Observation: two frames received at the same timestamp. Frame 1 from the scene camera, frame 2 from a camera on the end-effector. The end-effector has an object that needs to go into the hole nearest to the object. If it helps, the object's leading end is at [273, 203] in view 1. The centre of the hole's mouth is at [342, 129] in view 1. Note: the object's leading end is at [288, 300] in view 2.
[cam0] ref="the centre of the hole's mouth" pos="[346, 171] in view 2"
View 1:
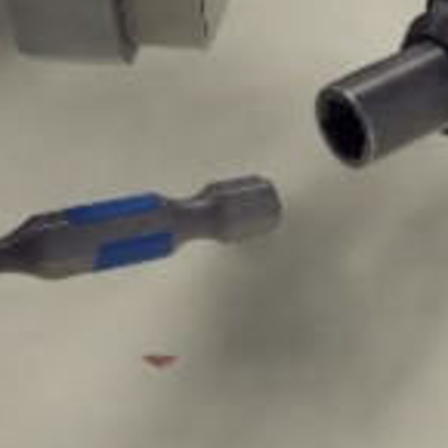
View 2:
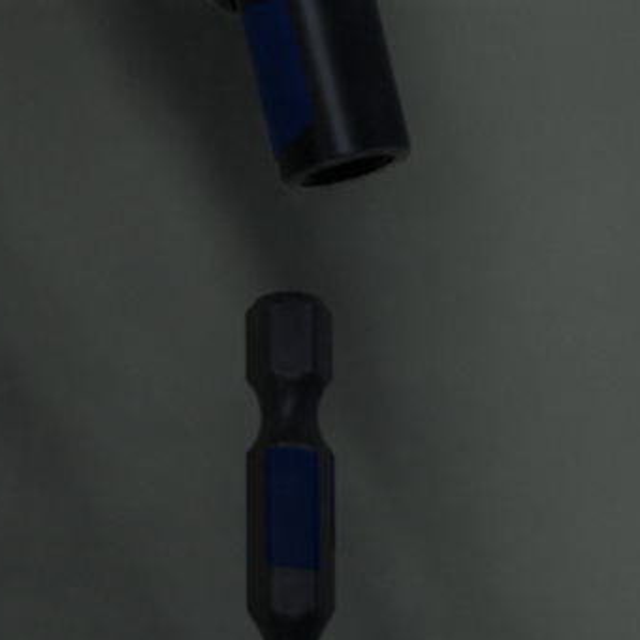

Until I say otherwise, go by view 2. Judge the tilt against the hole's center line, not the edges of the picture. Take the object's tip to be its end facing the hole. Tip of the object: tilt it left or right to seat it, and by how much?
Left by 12.5°
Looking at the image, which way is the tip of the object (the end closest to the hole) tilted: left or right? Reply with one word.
right
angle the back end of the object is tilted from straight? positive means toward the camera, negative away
+11.6°
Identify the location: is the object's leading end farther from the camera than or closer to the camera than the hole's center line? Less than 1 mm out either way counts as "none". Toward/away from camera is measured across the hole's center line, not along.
farther
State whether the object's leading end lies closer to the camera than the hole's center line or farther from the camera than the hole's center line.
farther
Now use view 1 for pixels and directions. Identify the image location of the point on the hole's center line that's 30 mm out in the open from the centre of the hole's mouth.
[106, 243]
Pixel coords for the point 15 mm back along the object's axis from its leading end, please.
[142, 228]
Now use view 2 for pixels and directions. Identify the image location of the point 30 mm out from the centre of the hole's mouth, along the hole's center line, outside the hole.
[438, 553]
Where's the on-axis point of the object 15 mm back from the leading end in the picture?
[289, 481]
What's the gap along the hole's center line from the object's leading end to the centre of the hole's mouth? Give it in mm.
7.6 mm
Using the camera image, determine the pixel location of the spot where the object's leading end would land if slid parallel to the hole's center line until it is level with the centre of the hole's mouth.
[266, 208]
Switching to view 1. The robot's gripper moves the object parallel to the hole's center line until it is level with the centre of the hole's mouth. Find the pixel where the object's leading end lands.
[324, 177]
